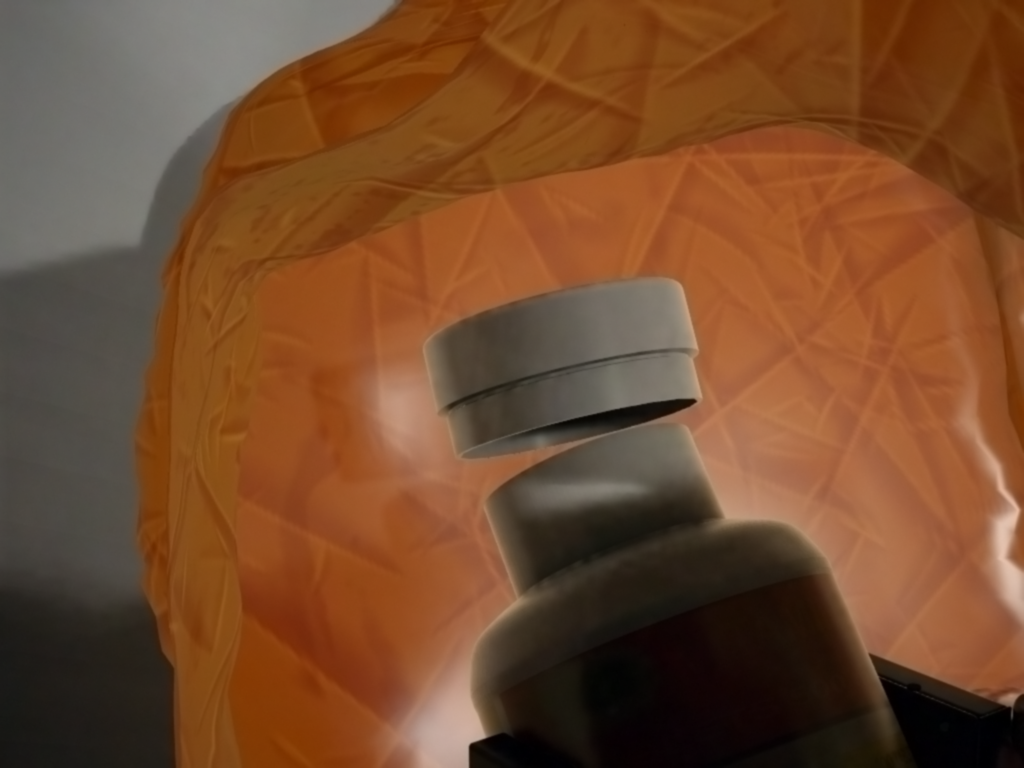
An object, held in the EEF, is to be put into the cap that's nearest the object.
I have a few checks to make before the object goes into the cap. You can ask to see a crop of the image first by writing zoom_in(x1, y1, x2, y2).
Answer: zoom_in(280, 278, 770, 768)
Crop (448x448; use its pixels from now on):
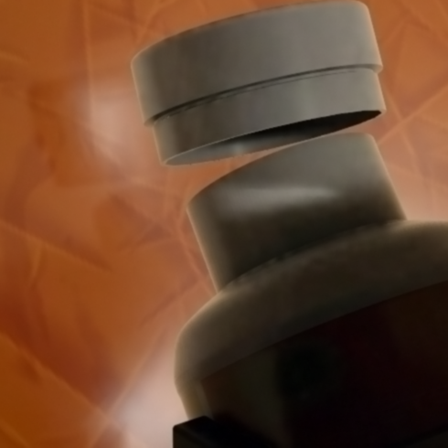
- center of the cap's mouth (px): x=273, y=138
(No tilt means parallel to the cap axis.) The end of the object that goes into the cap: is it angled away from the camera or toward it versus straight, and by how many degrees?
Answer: Away from the camera, 10°
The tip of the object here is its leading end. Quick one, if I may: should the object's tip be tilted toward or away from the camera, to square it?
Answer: Toward
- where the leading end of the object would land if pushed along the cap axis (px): x=272, y=141
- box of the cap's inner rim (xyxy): [165, 110, 380, 165]
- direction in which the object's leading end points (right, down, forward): [-0.34, -0.89, 0.30]
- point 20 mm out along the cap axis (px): x=302, y=260
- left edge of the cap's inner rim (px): x=165, y=164
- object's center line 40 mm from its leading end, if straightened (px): x=339, y=420
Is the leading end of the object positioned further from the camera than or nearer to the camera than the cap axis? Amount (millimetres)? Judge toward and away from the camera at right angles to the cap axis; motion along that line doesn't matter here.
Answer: further, 4.8 mm
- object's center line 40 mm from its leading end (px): x=372, y=411
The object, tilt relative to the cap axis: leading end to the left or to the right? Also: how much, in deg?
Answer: left, 8 degrees
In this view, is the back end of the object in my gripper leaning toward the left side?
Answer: No
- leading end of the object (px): x=280, y=176
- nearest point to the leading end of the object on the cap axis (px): x=281, y=173
